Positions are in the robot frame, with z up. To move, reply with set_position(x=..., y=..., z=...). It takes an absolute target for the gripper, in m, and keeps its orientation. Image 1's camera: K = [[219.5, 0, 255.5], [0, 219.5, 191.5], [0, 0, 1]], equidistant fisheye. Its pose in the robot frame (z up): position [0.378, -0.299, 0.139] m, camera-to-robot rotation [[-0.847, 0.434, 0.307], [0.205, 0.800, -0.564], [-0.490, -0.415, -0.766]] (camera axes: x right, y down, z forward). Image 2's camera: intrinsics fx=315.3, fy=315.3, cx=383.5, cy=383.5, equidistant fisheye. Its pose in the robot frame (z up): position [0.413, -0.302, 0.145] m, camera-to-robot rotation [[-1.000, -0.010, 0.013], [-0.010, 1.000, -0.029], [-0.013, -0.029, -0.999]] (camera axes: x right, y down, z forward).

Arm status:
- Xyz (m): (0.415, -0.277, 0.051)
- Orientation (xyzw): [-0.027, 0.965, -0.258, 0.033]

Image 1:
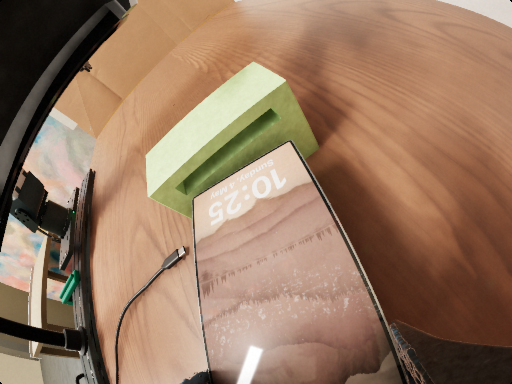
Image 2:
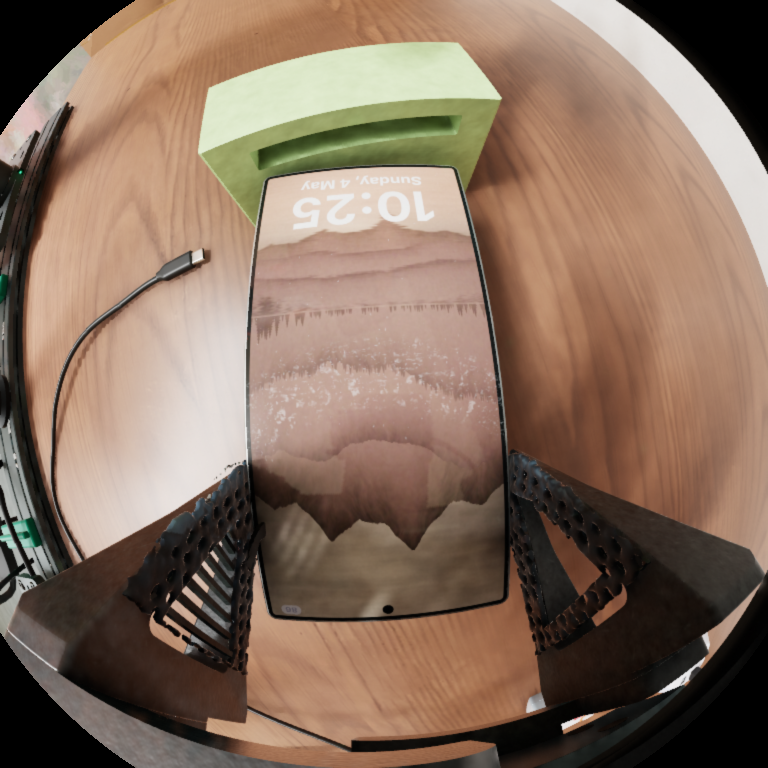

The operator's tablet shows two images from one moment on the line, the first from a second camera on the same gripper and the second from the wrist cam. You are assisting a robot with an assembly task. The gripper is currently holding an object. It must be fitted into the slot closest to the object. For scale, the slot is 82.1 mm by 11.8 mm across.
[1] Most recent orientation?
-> [-0.027, 0.965, -0.258, 0.033]
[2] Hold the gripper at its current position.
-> set_position(x=0.415, y=-0.277, z=0.051)
